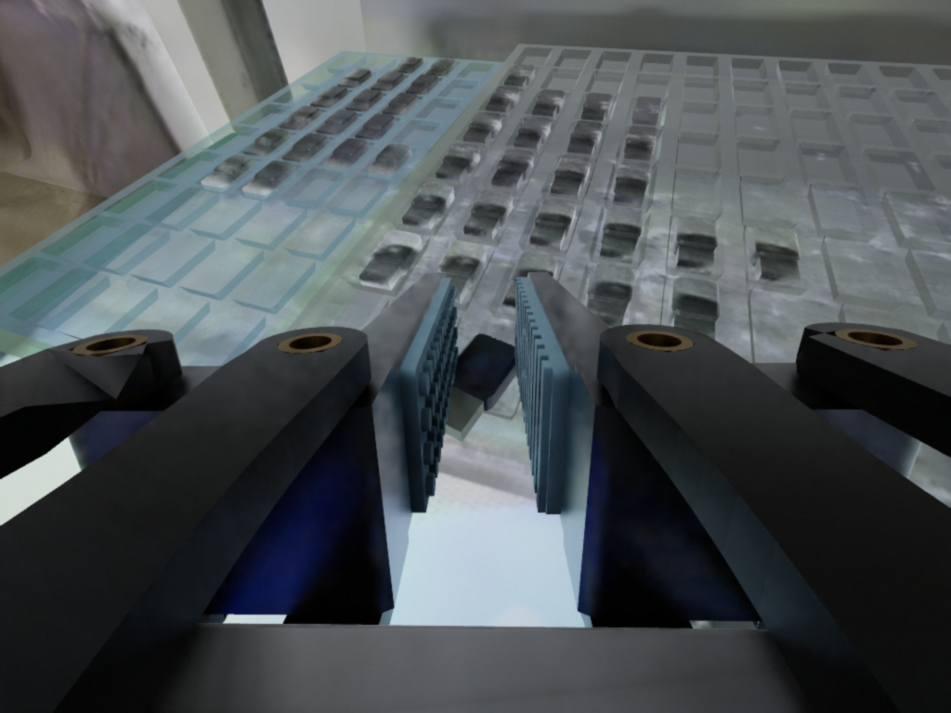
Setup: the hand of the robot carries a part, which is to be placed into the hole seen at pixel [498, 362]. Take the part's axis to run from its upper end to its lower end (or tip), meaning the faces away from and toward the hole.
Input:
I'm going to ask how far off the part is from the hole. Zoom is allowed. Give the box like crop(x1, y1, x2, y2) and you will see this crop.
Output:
crop(320, 210, 690, 580)
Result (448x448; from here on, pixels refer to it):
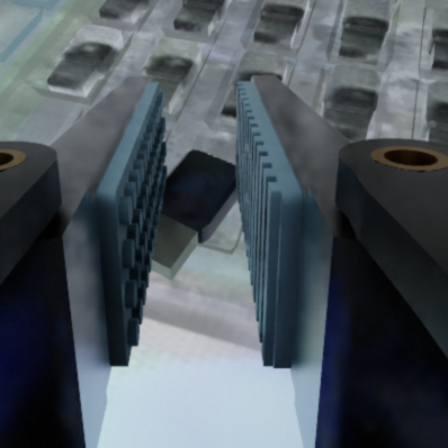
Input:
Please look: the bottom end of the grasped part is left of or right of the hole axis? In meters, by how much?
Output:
Left, 0.0074 m
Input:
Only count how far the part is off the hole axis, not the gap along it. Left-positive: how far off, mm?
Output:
7.4 mm
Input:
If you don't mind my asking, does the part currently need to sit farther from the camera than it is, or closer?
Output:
farther
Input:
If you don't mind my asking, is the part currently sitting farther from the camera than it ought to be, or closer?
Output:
closer
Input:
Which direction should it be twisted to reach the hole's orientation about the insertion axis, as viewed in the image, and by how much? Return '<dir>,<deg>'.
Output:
counterclockwise,14
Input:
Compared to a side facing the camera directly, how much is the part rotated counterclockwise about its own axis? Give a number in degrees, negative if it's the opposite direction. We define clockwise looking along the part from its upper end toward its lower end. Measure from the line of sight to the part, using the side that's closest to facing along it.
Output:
-36
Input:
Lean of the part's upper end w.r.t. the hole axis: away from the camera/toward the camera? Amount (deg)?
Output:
Away, 1 degree
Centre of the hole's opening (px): (216, 185)
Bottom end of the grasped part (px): (185, 220)
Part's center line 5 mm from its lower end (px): (184, 206)
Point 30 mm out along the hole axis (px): (215, 94)
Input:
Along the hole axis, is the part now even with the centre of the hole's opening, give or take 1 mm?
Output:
No
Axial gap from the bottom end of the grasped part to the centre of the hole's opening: 0.0099 m
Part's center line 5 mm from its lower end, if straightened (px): (184, 206)
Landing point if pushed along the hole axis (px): (187, 245)
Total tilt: 1 degree
